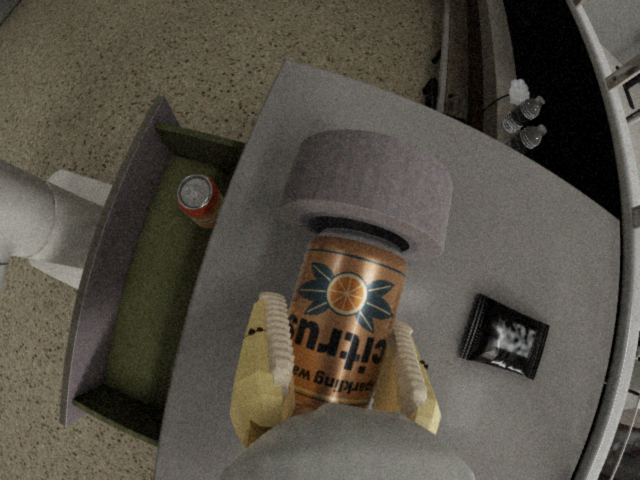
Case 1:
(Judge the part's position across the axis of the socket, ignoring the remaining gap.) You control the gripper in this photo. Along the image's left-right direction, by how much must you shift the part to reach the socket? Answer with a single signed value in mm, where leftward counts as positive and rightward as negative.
+3.2 mm
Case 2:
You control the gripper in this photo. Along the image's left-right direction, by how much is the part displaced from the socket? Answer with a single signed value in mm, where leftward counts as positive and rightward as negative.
-3.2 mm
